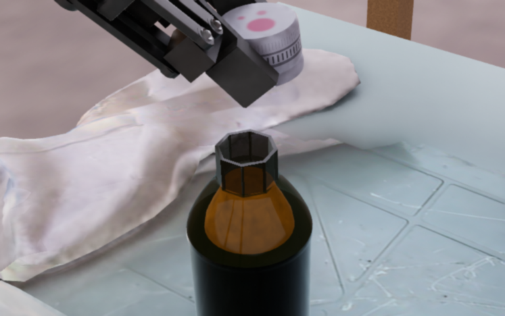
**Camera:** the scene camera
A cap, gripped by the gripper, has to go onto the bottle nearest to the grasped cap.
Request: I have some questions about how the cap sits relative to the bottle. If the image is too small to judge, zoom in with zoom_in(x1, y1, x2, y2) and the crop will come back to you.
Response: zoom_in(90, 0, 310, 220)
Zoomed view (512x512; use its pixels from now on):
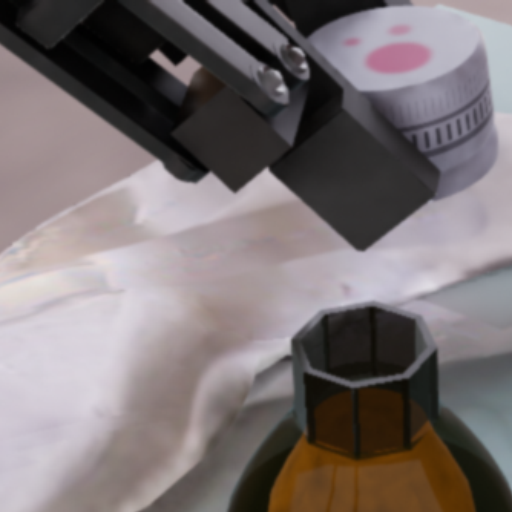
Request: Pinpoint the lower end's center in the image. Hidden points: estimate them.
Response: (402,157)
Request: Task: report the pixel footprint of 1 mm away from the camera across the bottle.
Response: 3.7
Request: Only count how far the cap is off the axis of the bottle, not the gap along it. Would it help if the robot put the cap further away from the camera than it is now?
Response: Yes
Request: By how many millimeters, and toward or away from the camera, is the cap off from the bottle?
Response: 3 mm toward the camera.
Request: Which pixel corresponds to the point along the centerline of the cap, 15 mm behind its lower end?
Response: (390,68)
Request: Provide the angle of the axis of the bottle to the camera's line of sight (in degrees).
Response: 54°
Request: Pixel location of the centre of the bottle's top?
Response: (362,343)
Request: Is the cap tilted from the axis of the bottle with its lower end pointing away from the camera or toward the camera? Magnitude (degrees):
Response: Toward, 2°
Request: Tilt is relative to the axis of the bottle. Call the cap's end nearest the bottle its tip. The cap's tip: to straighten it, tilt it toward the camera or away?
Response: Away, by 2°.
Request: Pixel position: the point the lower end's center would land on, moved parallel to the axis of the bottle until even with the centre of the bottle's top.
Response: (407,352)
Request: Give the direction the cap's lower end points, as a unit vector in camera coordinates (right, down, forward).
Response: [0.12, 0.81, 0.57]
